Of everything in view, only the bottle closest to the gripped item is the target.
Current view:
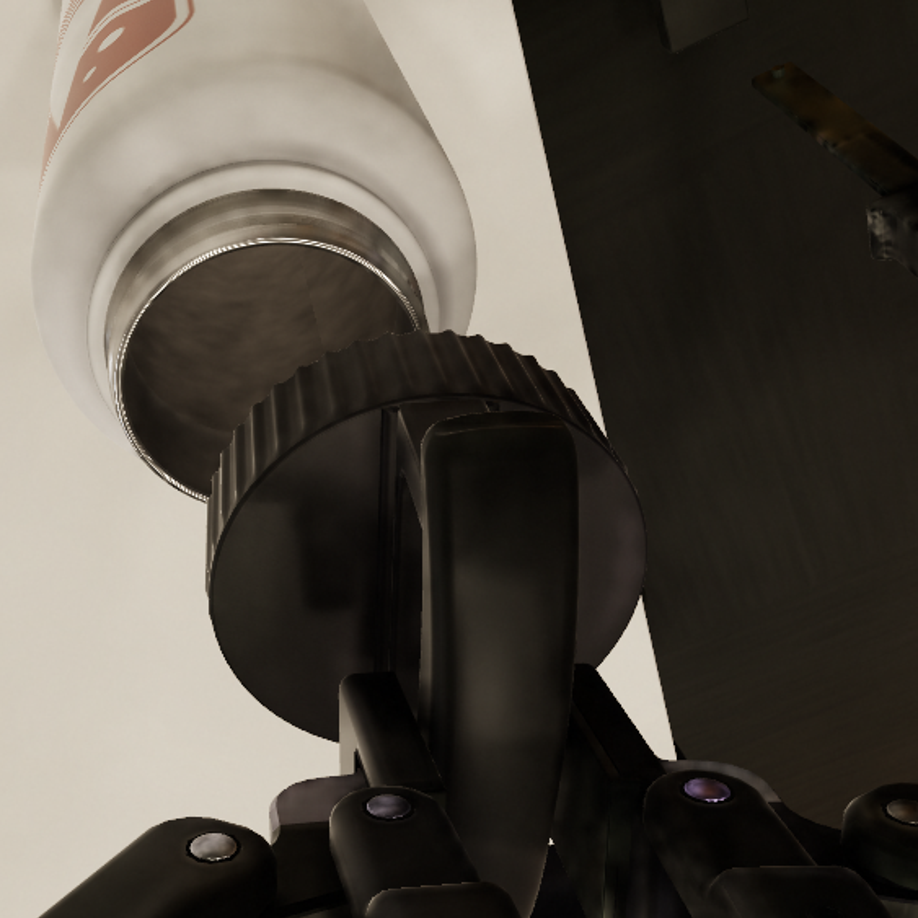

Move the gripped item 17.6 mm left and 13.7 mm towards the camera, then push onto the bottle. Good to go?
No. Swing the gripped item's back end 4° away from the camera, pivoting on its leading end. Then make that move, and guide it straight on.
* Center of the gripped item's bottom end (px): [406, 514]
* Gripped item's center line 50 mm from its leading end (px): [464, 713]
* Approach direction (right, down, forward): [-0.09, -0.65, 0.75]
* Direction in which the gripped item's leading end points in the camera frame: [-0.07, -0.60, 0.79]
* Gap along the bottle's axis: 27.6 mm
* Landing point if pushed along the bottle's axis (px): [381, 425]
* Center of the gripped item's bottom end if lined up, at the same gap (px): [288, 474]
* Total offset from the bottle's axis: 22.3 mm
